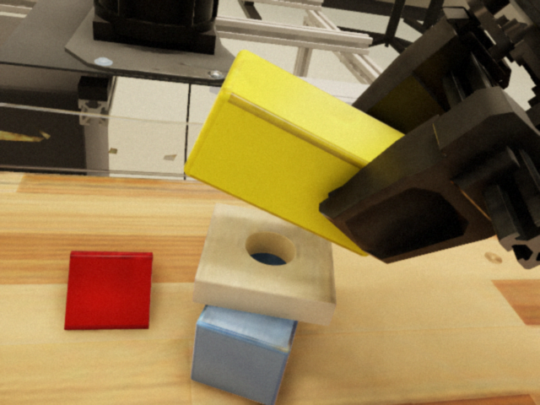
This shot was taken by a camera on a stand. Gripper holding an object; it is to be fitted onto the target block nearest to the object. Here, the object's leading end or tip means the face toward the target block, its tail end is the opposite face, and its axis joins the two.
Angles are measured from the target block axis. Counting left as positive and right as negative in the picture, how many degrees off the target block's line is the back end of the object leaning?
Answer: -18°
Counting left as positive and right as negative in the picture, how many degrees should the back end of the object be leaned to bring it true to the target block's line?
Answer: 18°
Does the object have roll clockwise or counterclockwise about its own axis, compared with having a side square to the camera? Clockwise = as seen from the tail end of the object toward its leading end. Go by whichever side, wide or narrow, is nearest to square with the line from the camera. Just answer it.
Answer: counterclockwise
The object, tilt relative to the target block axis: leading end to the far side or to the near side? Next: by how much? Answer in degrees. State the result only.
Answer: far side, 6°
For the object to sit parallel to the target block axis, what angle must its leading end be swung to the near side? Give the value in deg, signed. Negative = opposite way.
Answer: 6
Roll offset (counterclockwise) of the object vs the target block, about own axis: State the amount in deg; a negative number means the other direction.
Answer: -1
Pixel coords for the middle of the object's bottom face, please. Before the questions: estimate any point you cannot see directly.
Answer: (282, 189)
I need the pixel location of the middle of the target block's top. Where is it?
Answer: (270, 247)
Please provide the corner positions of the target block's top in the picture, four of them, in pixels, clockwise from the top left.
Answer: (215, 201), (331, 221), (338, 304), (192, 280)
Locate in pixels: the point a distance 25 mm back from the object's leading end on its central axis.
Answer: (324, 129)
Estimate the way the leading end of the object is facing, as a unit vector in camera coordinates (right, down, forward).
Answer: [-0.45, 0.65, 0.62]
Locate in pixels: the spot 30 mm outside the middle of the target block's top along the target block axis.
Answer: (286, 171)
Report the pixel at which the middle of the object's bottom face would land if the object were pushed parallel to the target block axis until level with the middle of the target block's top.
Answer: (269, 248)
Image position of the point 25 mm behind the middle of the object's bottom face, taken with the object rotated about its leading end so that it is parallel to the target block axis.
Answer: (299, 115)
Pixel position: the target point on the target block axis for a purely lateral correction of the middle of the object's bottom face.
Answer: (282, 189)
